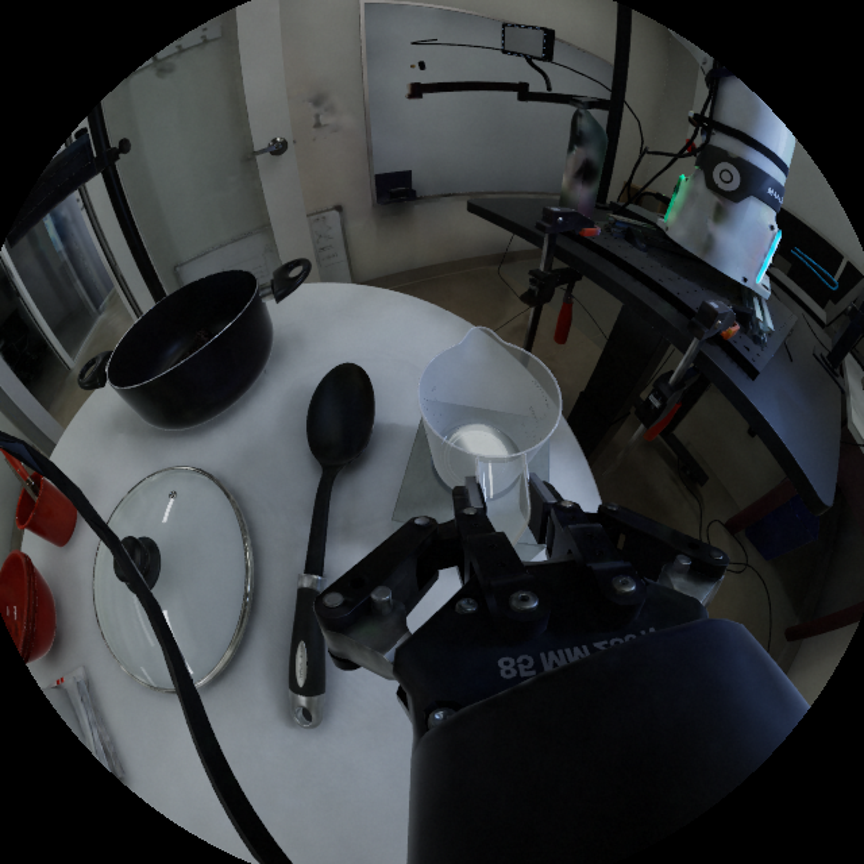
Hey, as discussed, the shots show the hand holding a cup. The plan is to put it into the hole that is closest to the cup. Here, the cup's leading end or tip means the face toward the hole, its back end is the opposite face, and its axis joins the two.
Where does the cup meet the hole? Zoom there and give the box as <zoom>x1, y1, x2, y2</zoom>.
<zoom>360, 340, 590, 570</zoom>
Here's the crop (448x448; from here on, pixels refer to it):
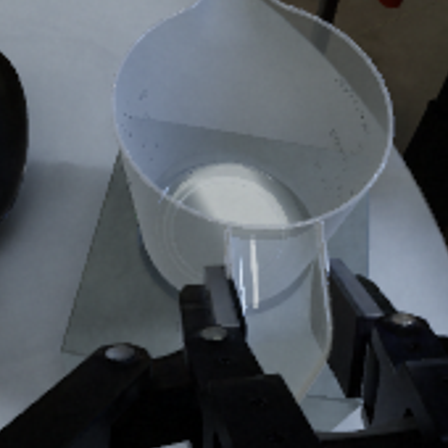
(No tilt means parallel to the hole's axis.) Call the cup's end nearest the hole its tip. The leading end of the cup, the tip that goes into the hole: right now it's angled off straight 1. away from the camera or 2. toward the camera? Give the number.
1
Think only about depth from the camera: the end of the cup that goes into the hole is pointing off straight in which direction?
Away from the camera
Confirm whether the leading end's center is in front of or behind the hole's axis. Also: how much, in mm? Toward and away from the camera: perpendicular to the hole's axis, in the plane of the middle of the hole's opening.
3.7 mm in front
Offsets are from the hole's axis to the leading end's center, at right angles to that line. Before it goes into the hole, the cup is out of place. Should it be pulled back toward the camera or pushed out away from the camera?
Pushed out
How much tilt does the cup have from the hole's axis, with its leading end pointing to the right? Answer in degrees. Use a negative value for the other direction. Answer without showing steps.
0
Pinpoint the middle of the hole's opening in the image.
[227, 233]
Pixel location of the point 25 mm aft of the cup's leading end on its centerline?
[234, 200]
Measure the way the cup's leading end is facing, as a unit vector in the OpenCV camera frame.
[0.03, 0.51, 0.86]
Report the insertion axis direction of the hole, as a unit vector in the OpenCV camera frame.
[0.01, 0.58, 0.81]
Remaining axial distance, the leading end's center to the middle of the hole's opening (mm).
8.4 mm
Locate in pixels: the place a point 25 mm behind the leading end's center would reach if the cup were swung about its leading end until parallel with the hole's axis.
[235, 195]
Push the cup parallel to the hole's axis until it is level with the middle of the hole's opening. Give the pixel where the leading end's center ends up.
[225, 241]
